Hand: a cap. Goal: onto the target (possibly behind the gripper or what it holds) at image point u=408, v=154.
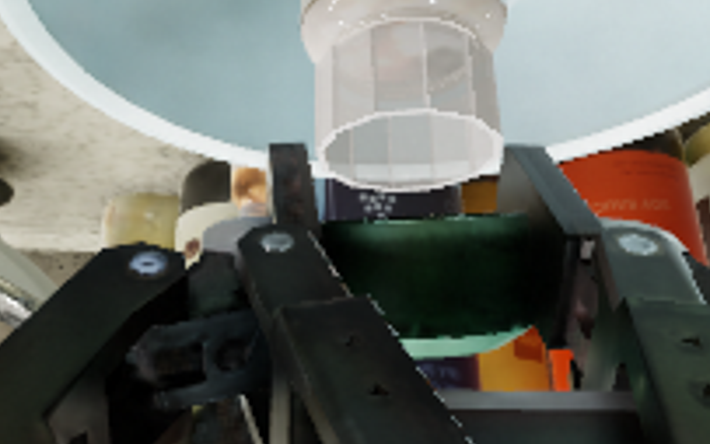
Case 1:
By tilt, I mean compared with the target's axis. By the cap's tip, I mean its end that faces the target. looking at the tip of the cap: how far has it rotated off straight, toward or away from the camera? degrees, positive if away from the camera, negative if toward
-22°
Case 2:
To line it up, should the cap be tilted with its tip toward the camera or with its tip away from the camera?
Tilt it 22° with its tip away from the camera.
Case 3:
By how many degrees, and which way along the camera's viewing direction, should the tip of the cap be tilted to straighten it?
22° away from the camera
